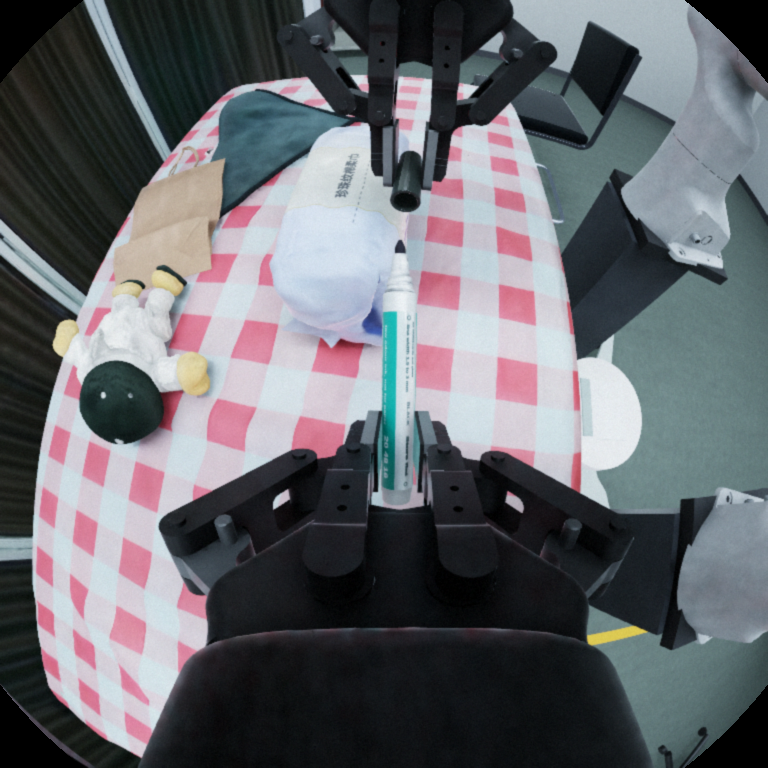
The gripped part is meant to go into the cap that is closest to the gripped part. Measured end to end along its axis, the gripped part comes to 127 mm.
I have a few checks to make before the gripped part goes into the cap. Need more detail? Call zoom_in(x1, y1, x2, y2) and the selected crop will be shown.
zoom_in(320, 140, 460, 280)
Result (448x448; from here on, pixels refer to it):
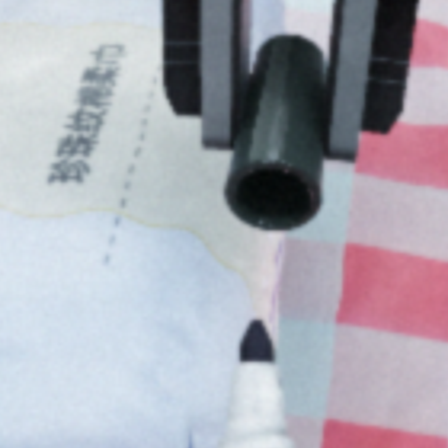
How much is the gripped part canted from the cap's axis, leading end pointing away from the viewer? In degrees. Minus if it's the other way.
-24
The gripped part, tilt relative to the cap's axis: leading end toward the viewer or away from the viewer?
Toward
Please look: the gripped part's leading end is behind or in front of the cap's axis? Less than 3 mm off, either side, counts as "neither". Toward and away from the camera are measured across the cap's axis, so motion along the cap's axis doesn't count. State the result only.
neither
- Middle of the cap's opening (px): (273, 197)
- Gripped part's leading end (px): (256, 320)
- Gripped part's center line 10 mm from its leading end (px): (256, 383)
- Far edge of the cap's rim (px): (269, 224)
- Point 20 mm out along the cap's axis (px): (262, 279)
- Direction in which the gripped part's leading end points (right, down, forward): [0.01, -0.99, -0.10]
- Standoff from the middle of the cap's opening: 30.7 mm
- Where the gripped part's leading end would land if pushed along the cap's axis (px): (273, 190)
